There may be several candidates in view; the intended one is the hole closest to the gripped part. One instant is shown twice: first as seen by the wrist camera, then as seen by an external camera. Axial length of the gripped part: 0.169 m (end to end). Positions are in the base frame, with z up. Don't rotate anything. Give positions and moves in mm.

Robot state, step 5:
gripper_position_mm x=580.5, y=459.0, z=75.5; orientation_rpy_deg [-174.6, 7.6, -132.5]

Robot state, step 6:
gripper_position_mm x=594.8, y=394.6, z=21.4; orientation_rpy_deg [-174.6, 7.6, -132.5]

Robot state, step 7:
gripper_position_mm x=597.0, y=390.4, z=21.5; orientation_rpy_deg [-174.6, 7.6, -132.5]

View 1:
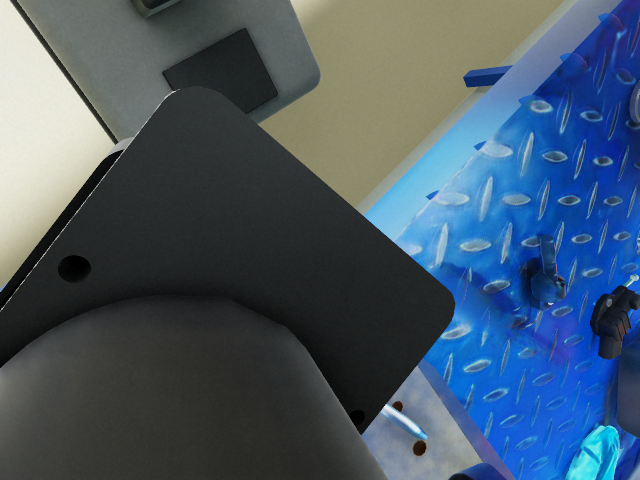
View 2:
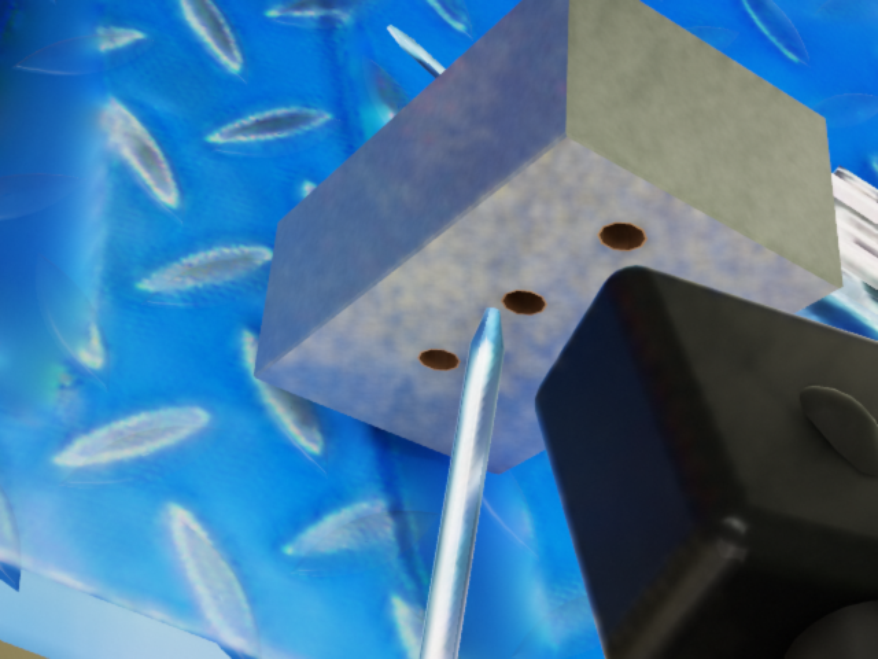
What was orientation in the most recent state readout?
[-174.6, 7.6, -132.5]
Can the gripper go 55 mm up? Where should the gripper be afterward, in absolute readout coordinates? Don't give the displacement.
x=597.0, y=390.4, z=76.5
